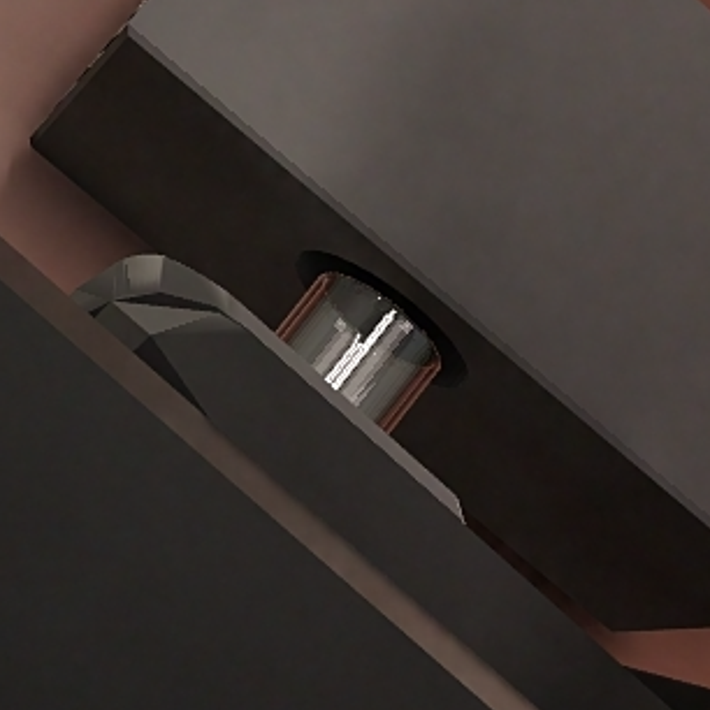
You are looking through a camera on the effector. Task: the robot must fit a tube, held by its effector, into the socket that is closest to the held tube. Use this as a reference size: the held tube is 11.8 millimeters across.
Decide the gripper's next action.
It's lined up and straight, so guide it straight in.
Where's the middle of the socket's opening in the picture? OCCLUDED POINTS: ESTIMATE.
x=380, y=319
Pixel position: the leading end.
x=380, y=321
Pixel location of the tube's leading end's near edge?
x=394, y=303
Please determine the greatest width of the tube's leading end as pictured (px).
151 px
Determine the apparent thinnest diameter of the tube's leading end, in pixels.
45 px
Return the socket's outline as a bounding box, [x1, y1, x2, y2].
[295, 250, 468, 387]
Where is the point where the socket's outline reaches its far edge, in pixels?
x=361, y=344
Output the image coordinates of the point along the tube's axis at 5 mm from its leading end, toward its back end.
x=342, y=370
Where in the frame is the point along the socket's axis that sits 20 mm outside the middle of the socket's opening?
x=228, y=519
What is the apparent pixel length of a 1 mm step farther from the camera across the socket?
3.9
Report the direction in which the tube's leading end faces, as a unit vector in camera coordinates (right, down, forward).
[0.61, -0.75, 0.26]
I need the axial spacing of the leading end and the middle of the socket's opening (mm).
0.2 mm
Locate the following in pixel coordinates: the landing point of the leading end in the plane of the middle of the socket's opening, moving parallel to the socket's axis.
x=381, y=319
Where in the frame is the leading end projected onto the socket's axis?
x=379, y=321
